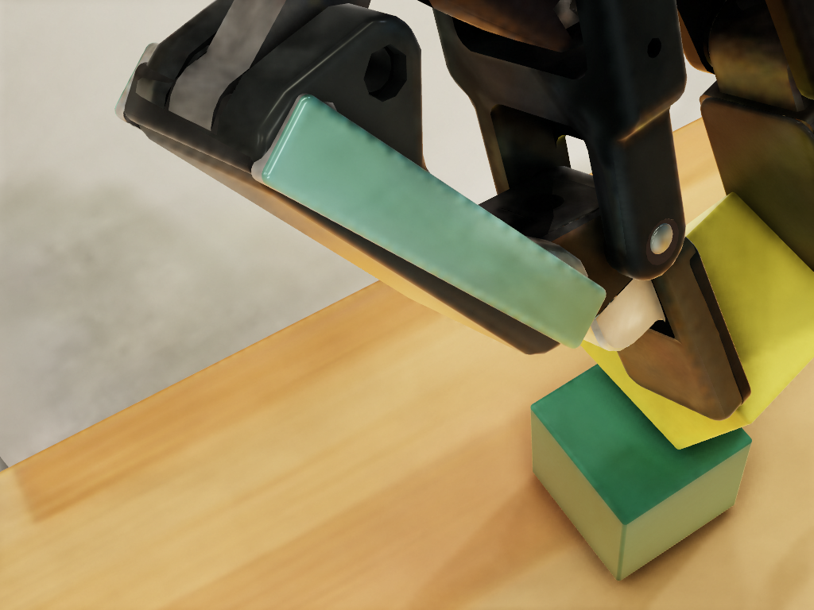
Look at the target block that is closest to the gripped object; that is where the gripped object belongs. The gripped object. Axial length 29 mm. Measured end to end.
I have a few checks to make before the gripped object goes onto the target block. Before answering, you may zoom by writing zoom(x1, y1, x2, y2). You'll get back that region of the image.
zoom(374, 170, 814, 610)
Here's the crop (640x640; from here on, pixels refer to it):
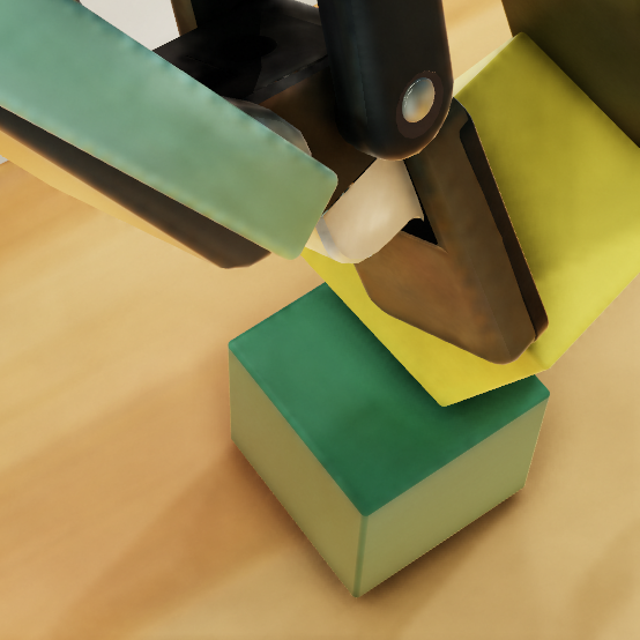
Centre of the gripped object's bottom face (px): (436, 249)
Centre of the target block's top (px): (386, 366)
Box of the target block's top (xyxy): [223, 227, 555, 517]
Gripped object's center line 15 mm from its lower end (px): (487, 221)
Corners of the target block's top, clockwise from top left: (223, 341), (407, 227), (555, 392), (364, 517)
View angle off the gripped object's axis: 27°
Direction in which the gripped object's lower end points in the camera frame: [-0.21, 0.25, 0.95]
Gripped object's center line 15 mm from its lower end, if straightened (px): (446, 186)
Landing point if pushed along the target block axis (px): (432, 279)
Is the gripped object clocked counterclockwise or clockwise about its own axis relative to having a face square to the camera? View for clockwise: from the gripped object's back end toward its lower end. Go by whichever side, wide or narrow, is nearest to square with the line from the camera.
Counterclockwise
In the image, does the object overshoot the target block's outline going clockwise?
No.
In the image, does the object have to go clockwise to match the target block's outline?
Yes.
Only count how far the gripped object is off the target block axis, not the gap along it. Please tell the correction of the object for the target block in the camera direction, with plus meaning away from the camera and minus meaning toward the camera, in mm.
-13.6 mm
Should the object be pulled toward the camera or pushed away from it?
pulled
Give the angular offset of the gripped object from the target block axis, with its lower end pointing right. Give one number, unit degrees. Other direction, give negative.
-21
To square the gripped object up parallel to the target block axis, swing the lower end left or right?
Right
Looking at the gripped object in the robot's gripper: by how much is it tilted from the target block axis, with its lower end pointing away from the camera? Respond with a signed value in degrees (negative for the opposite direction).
14
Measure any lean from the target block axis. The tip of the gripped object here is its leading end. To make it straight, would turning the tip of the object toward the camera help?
Yes
